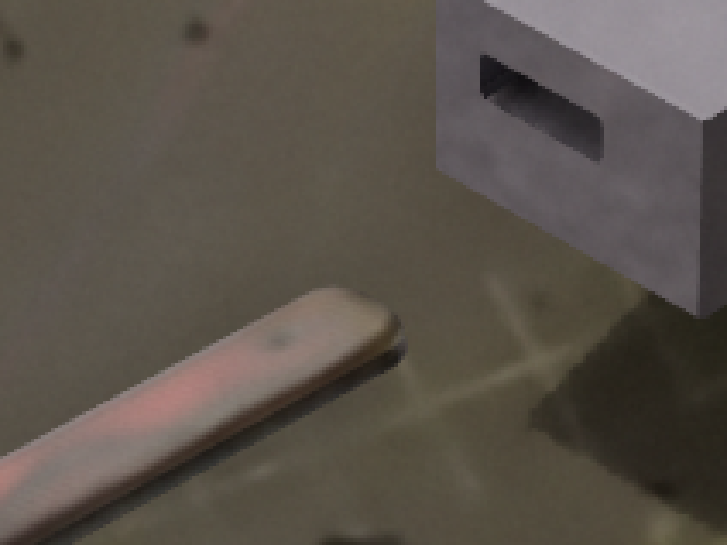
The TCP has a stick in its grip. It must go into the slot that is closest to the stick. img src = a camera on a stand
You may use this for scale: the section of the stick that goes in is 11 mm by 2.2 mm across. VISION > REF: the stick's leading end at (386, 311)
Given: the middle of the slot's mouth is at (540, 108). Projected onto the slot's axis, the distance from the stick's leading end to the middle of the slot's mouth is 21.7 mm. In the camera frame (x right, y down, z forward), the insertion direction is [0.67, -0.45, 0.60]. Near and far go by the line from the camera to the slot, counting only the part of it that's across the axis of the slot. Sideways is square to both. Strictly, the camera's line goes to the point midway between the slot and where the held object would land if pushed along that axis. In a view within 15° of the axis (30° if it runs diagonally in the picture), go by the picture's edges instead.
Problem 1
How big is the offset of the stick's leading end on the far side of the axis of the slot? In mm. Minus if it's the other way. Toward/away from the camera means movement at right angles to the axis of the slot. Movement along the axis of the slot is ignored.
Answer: 3
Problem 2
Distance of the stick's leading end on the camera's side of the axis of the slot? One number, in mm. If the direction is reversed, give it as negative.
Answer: -3
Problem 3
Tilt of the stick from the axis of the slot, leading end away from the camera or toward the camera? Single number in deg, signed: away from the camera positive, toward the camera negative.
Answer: -8.3
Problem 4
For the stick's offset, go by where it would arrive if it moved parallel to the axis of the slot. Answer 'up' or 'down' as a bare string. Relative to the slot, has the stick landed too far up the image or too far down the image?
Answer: down
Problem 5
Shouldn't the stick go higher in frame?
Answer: Yes
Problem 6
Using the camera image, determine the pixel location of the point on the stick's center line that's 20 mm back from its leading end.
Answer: (183, 421)
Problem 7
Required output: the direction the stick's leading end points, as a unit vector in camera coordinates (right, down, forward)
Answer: [0.77, -0.42, 0.47]
